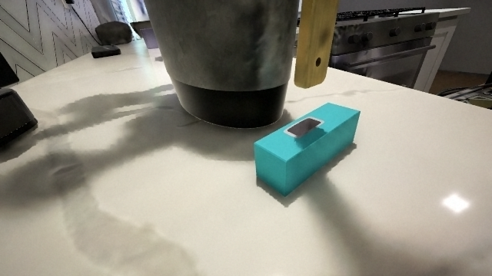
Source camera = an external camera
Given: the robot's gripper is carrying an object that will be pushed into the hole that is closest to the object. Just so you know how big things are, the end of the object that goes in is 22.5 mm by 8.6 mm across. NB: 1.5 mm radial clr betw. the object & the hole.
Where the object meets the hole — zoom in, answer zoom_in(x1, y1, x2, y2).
zoom_in(200, 0, 400, 200)
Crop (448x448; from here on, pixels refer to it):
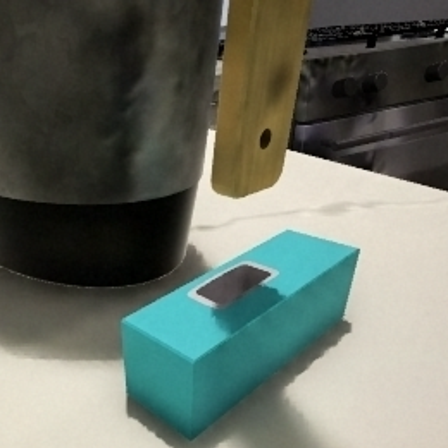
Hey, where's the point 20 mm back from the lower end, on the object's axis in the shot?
(254, 111)
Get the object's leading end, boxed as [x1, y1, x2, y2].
[214, 182, 274, 202]
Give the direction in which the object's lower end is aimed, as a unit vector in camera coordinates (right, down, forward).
[0.04, 0.85, 0.52]
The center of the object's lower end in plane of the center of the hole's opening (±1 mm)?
no
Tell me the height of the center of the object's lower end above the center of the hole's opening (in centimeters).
2.92
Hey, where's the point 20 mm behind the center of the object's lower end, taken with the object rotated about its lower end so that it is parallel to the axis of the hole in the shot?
(251, 112)
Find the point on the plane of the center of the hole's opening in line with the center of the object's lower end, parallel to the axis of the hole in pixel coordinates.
(236, 284)
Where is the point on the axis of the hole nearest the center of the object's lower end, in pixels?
(240, 190)
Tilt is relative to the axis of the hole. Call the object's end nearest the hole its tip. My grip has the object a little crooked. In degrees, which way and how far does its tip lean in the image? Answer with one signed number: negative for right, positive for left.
3°
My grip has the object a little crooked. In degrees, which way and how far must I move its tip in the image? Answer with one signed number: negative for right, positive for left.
-3°
